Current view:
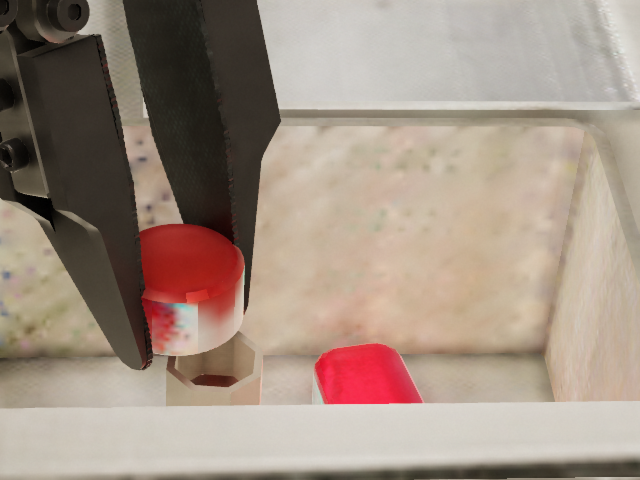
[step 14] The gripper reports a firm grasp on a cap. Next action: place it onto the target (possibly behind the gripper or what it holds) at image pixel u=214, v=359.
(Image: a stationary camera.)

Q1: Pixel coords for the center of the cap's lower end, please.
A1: [177, 317]

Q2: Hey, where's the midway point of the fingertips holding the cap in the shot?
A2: [186, 345]

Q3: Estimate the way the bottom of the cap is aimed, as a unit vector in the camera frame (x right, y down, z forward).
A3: [-0.03, 0.82, 0.57]

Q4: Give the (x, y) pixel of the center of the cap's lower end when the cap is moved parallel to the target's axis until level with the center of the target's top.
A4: [177, 353]

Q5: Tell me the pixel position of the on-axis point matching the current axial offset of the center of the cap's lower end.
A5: [215, 323]

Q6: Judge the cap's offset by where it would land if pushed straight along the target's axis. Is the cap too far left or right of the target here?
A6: left

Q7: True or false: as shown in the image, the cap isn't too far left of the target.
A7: False

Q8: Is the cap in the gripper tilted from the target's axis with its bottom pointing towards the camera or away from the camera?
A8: towards

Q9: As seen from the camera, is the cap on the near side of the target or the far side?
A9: far

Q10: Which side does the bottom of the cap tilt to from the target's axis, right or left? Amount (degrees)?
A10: right, 1°
